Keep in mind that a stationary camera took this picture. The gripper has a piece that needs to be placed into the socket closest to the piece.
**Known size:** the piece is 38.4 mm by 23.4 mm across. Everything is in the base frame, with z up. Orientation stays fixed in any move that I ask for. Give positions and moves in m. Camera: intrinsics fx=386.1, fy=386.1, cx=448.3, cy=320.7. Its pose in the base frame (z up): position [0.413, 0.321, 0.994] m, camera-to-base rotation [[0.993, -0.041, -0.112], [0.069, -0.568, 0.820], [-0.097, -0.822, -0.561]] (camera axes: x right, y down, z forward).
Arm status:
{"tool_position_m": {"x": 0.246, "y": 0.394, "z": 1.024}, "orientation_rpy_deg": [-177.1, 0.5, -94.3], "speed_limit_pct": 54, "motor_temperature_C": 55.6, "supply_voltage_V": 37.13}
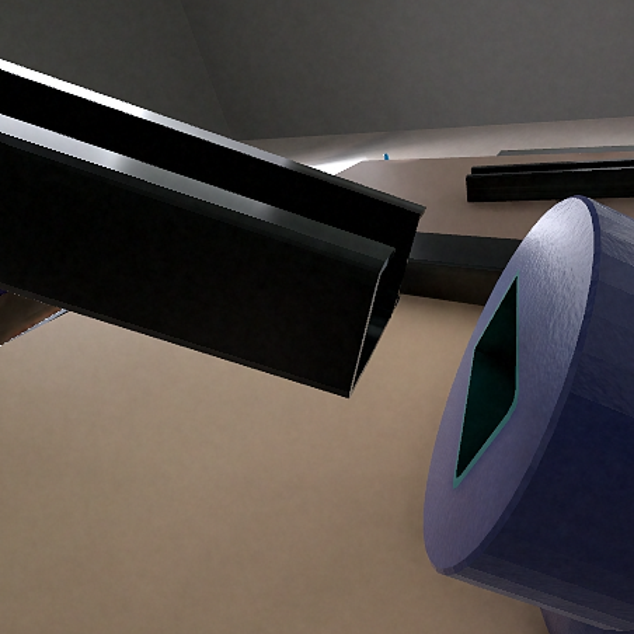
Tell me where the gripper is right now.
{"x": 0.246, "y": 0.394, "z": 1.024}
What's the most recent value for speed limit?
54%
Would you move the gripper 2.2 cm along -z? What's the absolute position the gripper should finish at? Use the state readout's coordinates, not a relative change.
{"x": 0.246, "y": 0.394, "z": 1.002}
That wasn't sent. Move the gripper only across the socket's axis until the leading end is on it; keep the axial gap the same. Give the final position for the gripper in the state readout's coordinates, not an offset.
{"x": 0.242, "y": 0.396, "z": 1.015}
